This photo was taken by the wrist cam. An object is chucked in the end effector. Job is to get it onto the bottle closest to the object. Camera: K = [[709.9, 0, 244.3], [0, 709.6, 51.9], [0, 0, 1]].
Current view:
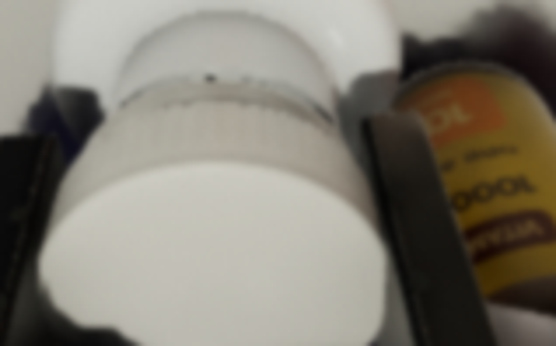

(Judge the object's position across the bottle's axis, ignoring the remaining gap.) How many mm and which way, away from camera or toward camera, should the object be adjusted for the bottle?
3 mm toward the camera.

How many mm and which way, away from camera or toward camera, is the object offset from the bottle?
3 mm away from the camera.
